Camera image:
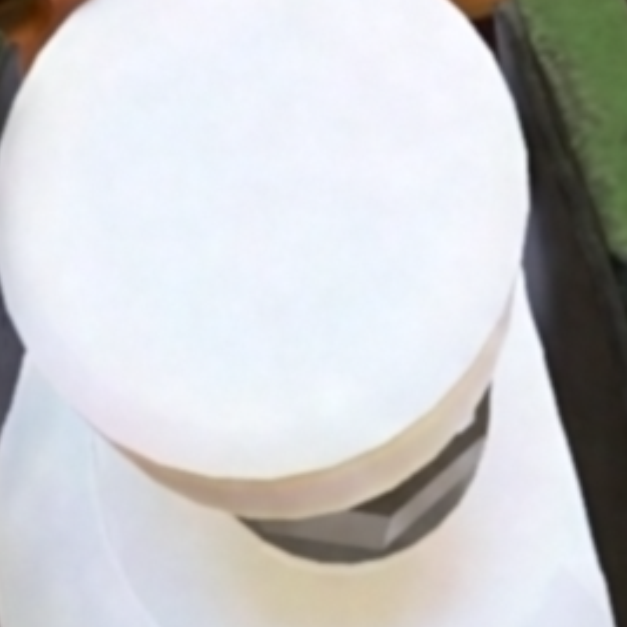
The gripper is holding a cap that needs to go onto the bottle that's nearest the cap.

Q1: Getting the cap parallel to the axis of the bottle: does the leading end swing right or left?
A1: Left
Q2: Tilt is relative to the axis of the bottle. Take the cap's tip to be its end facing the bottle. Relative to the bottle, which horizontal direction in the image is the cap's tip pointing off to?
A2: Right
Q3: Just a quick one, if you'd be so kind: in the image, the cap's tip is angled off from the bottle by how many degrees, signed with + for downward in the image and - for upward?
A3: -2°
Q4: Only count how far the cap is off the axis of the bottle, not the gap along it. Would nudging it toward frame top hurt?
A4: No
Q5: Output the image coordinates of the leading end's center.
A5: [282, 254]
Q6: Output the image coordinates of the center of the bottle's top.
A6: [345, 342]
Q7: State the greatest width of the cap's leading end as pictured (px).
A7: 490
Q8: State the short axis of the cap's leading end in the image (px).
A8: 461
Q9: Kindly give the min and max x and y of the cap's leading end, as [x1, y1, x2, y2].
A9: [52, 30, 515, 518]
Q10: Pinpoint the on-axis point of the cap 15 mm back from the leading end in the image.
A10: [262, 193]
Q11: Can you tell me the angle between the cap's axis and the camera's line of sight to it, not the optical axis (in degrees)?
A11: 15
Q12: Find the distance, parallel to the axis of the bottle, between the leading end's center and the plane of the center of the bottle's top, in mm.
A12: Unclear from nearly end-on: probably 29 to 45 mm. A side view would settle it.
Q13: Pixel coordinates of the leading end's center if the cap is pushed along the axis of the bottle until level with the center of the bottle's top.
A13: [283, 362]
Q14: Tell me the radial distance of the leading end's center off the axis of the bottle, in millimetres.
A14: 5.6
